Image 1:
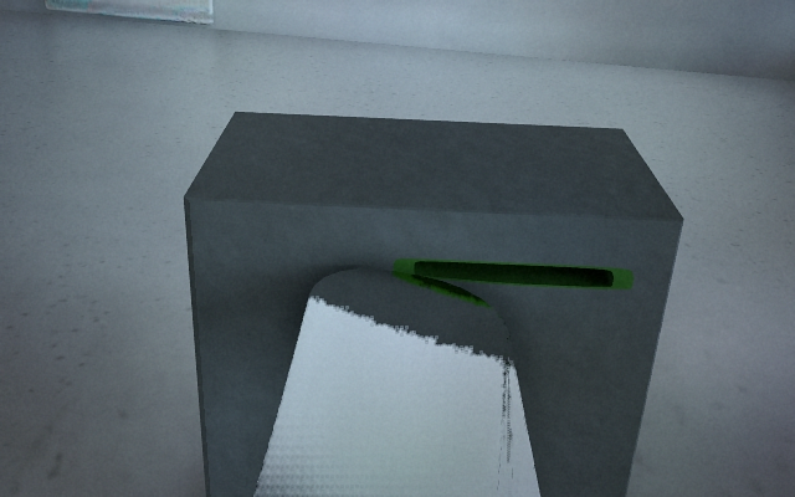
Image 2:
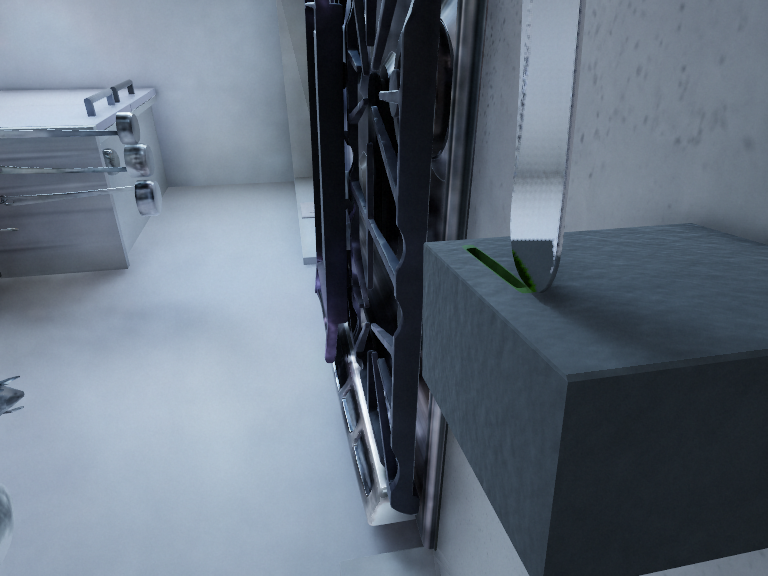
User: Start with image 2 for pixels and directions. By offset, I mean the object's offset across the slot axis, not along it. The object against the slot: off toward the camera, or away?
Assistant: toward the camera
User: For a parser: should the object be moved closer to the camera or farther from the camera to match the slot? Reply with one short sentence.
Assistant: It should be moved farther from the camera.
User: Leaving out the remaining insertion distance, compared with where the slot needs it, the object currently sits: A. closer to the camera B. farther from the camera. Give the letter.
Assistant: A
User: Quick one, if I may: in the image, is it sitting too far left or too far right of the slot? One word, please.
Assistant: right
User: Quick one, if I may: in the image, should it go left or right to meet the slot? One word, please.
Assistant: left
